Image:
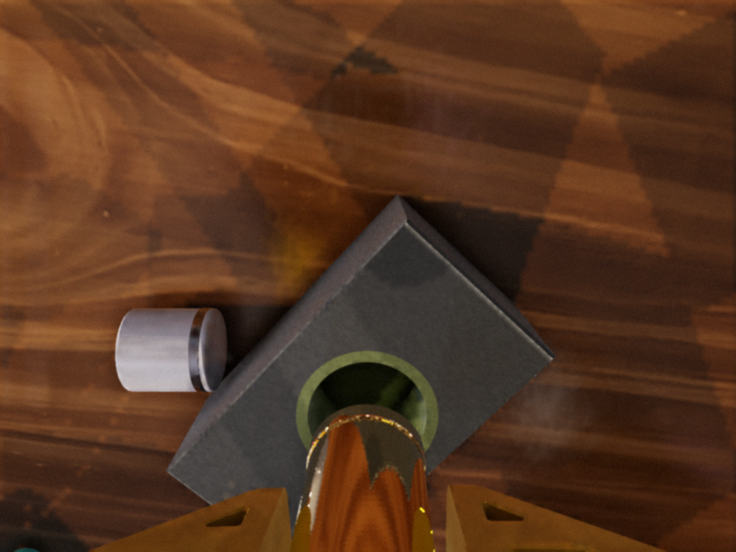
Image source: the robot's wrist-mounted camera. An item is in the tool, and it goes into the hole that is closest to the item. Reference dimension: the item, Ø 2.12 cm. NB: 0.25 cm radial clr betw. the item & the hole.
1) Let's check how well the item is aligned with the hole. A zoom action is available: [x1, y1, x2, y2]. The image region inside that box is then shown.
[170, 192, 530, 552]
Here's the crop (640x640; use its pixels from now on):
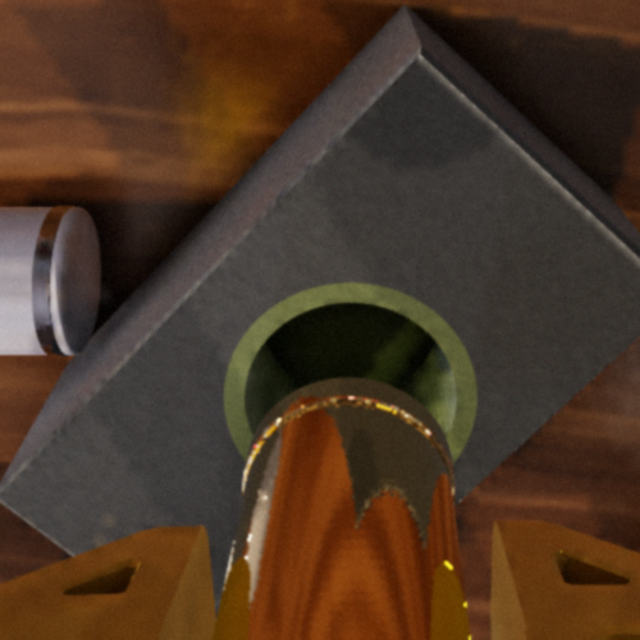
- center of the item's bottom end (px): [349, 470]
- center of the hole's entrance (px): [350, 400]
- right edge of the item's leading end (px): [452, 471]
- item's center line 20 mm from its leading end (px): [345, 600]
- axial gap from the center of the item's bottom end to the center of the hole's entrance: 21.1 mm
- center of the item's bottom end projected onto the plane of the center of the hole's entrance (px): [349, 374]

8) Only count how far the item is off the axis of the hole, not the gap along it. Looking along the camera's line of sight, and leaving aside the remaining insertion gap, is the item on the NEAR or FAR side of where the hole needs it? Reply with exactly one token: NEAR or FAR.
NEAR

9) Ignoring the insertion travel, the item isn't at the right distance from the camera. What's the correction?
Move it farther from the camera.

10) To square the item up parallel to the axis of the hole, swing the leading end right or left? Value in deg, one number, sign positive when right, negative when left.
-1.0
